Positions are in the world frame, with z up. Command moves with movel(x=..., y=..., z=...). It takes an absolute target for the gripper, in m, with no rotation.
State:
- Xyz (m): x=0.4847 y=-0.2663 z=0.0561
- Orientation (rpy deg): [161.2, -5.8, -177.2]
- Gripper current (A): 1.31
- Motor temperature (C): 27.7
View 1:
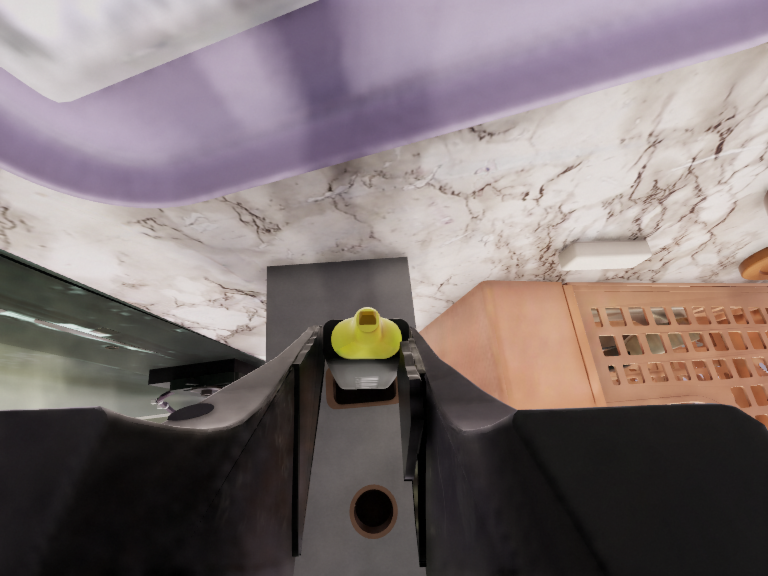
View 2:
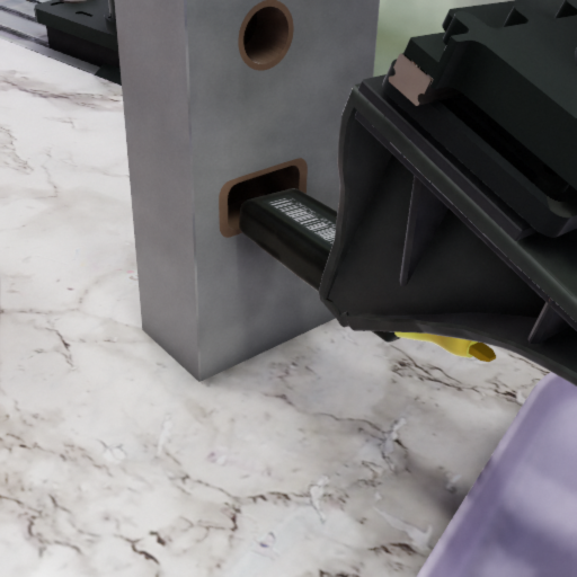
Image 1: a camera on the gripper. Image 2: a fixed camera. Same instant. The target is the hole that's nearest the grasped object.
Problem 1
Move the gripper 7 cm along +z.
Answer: movel(x=0.4847, y=-0.2663, z=0.1261)
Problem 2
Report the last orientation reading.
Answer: [161.2, -5.8, -177.2]
